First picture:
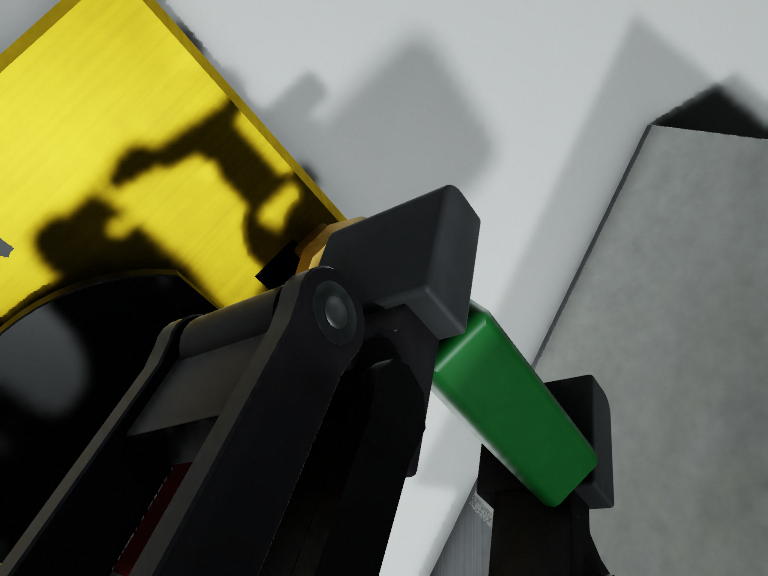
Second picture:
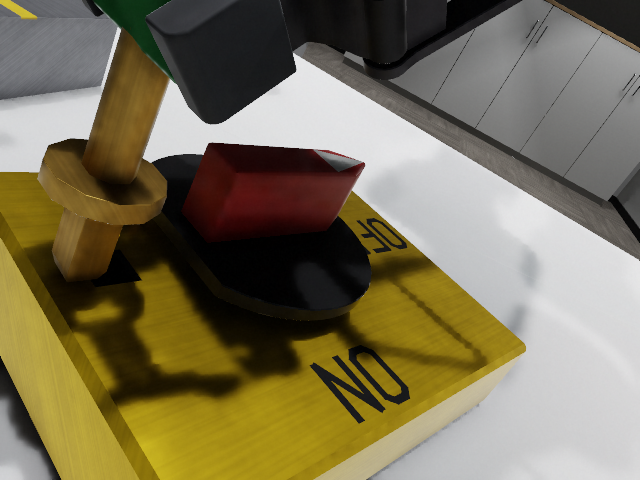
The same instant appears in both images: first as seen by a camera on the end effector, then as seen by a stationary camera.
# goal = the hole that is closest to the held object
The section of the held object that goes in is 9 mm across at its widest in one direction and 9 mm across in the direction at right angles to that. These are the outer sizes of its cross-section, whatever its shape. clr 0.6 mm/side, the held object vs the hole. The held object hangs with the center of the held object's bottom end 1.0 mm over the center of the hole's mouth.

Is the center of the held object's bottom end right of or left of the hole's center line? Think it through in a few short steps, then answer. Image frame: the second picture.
Leading end at (76, 270), hole at (108, 267)
Gap along the axis ≈ 1.0 mm
Pushed straight in, it lands at (75, 274)
Its miss has a component of 29.3 px left
Scale that way ≈ 4.62 px/mm
Offset = 29.3 / 4.62 = 6.3 mm
Answer: Left
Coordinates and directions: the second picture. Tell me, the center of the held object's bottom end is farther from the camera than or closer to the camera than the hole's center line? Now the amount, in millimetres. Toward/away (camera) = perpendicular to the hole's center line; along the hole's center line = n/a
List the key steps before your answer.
The second picture: leading end at (76, 270), hole at (108, 267)
The first picture: leading end at (316, 246), hole at (291, 274)
Let g be the gap along the axis, d the offset away from the second picture's camera, and s the offset to the right in the second picture
s ≈ -6.3 mm
In the second picture it looks -2.7 mm out along the axis: 0.79 g + 0.61 d + 0.02 s = -2.7
In the first picture it looks 8.4 mm across the axis (right is positive): -0.57 d - 0.82 s = 8.4
Solving: g = 1.1 mm, d = -5.7 mm
Answer: Closer, 5.7 mm
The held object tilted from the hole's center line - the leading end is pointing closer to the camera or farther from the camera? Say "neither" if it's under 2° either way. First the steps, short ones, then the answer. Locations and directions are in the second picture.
If it were straight, the held object would be seen about 51° from end-on
It's seen about 52° from end-on
Its tail end leans 52 - 51 = 1° farther from the camera, so its leading end points closer to the camera
Answer: neither
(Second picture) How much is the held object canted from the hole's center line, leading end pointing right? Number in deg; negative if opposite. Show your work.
Leading end at (76, 270)
50 mm back along its center line: (143, 65)
If it were straight, that would be at (140, 65)
The difference has a component of 3.3 px right
At about 5.85 px/mm, that's 3.3 / 5.85 = 0.6 mm
Its tail end leans asin(0.6 / 50) = 1° that way, so its leading end points left
Answer: -1
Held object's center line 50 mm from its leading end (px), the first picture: (423, 336)
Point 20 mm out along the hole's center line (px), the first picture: (322, 305)
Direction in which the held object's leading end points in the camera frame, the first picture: [-0.42, -0.33, 0.84]
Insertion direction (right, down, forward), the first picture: [-0.43, -0.32, 0.84]
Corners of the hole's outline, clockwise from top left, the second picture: (76, 255), (118, 251), (138, 279), (96, 285)
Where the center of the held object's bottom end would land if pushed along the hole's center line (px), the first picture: (315, 245)
